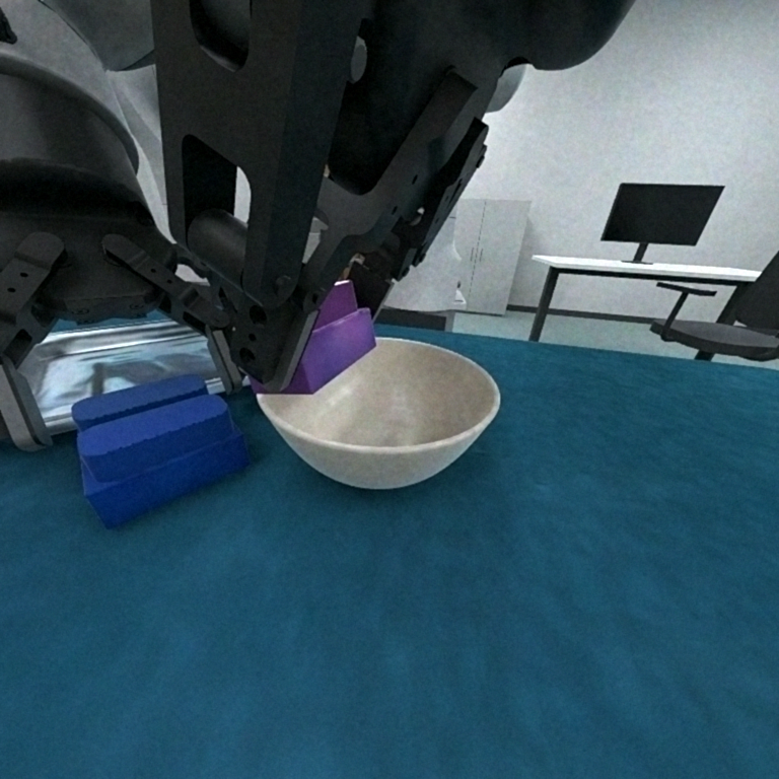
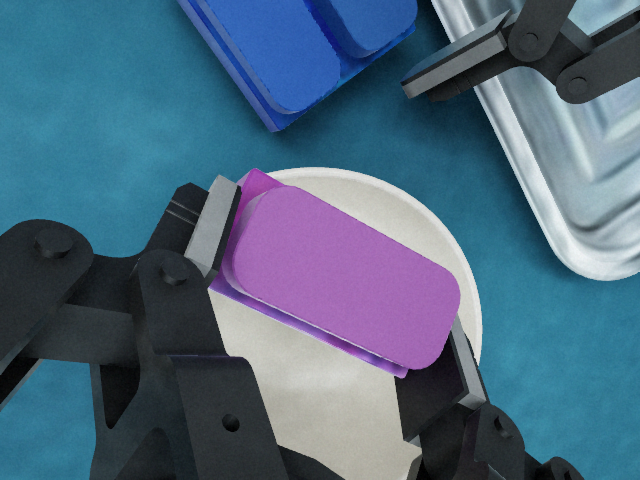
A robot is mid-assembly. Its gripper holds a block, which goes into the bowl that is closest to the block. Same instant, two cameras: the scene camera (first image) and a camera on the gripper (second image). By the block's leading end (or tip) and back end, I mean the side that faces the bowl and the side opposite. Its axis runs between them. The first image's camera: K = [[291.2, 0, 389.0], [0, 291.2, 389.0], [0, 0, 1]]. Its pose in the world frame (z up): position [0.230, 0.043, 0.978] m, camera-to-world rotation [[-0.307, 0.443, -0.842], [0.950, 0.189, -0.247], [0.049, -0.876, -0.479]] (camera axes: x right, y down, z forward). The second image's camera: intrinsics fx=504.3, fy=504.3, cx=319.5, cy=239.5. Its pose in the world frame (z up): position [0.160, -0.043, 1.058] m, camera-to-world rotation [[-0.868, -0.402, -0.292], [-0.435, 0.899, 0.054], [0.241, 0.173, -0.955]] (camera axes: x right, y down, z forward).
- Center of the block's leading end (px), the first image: (324, 367)

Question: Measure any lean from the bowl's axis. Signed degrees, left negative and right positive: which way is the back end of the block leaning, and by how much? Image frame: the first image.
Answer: -12°

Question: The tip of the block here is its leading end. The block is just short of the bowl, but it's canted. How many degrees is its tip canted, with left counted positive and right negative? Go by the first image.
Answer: -12°
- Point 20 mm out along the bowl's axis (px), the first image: (382, 337)
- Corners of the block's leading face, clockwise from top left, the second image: (237, 179), (408, 275), (370, 366), (186, 278)
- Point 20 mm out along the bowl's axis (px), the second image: (330, 386)
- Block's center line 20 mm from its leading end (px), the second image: (332, 279)
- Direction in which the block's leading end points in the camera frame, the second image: [-0.36, 0.04, 0.93]
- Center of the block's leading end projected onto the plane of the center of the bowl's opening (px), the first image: (325, 378)

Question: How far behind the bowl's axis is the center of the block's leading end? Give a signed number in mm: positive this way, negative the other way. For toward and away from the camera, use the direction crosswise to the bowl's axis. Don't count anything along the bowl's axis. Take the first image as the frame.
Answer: -4.7

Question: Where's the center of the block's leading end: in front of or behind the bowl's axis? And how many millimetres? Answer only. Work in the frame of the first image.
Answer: 4.7 mm in front
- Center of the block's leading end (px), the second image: (306, 277)
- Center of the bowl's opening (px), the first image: (380, 374)
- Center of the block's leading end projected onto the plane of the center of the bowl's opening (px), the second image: (302, 272)

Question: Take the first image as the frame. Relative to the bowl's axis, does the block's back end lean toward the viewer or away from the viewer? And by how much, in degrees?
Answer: 7° away

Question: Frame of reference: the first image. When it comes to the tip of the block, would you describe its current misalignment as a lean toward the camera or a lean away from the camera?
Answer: Toward
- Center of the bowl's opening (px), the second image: (314, 358)
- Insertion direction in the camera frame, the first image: [-0.05, 0.88, 0.48]
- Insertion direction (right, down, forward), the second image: [-0.24, -0.17, 0.96]
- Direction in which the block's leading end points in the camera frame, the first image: [0.17, 0.91, 0.39]
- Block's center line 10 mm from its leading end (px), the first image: (319, 347)
